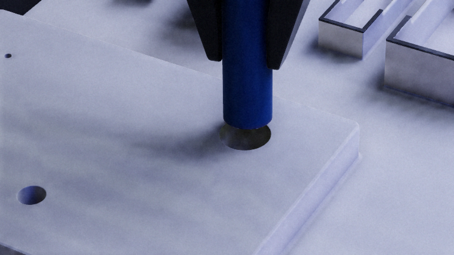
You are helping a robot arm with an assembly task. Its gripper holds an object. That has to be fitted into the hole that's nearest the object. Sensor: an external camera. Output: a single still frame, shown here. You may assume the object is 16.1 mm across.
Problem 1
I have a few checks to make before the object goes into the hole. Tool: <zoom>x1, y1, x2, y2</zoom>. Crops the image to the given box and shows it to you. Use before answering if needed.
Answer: <zoom>140, 0, 370, 230</zoom>
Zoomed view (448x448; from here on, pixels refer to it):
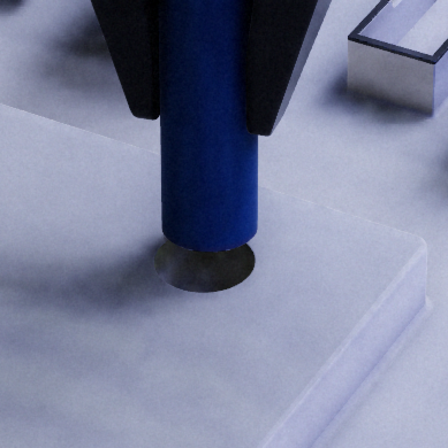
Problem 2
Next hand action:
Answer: Tilt the object's top 6 degrees toward the viewer, pivoting on its bottom. Shift the object 1.0 mm to the left and 3.0 mm toward the viewer. Then slide it straight in.
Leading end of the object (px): (209, 229)
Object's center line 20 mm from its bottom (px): (209, 125)
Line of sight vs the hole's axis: 52 degrees
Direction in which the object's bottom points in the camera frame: [0.01, 0.85, 0.52]
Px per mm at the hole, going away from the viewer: 3.7
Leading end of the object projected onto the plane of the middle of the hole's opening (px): (210, 249)
